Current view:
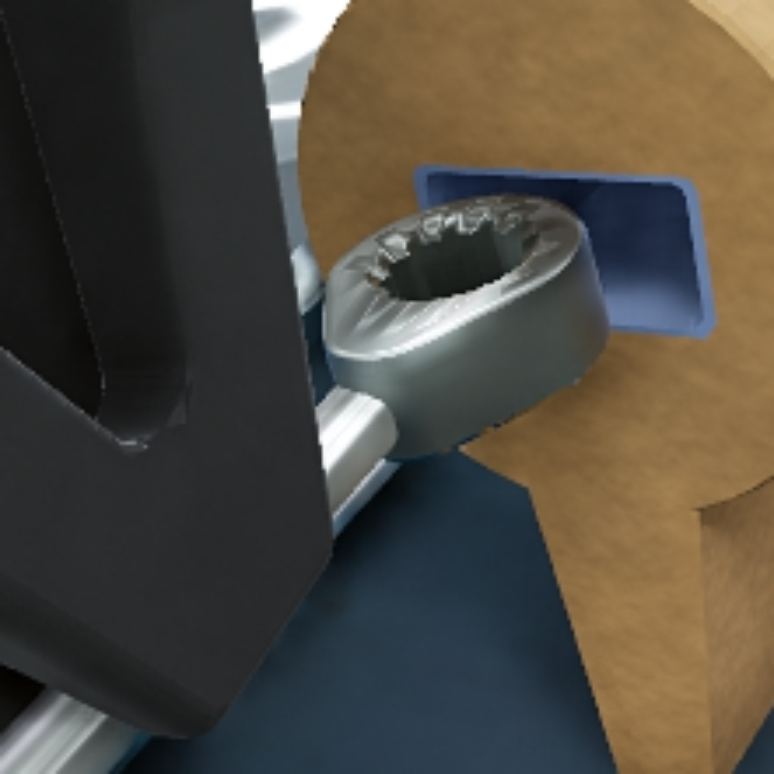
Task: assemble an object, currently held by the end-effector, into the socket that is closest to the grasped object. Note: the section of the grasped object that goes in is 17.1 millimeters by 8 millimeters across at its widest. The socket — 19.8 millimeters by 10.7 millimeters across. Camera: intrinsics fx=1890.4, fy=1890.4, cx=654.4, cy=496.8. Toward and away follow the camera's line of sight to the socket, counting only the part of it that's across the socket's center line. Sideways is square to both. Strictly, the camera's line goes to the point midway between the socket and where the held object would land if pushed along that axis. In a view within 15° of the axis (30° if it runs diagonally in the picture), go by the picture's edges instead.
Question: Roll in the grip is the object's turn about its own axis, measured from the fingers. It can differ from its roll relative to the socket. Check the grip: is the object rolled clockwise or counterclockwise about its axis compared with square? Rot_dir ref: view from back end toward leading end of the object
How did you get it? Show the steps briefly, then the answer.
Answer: Across its leading end, its midline runs from (513, 190) to (542, 295)
Square in the fingers, that would run from (506, 190) to (549, 294)
So it's rolled about 8° clockwise
=> clockwise
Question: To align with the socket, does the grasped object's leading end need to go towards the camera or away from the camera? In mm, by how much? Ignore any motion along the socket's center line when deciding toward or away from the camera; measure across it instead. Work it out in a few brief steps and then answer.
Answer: Leading end at (528, 243), socket at (562, 251)
Gap along the axis ≈ 1.2 mm
Pushed straight in, it lands at (537, 235)
Its miss has a component of 8.1 px away from the camera
Scale that way ≈ 11.53 px/mm
Offset = 8.1 / 11.53 = 0.7 mm
=> towards, 0.7 mm
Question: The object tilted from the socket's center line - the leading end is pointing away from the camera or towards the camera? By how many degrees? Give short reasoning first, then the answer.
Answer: If it were straight, the object would be seen about 40° from end-on
It's seen about 42° from end-on
Its back end leans 42 - 40 = 2° away from the camera, so its leading end points towards the camera
=> towards, 2°
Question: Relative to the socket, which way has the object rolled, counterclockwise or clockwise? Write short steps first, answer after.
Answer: Across its leading end, its midline runs from (513, 190) to (542, 295)
Matched to the socket, that would run from (515, 190) to (541, 294)
So it's rolled about 2° counterclockwise
=> counterclockwise
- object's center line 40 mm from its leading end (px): (185, 624)
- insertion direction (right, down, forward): [0.42, -0.53, 0.74]
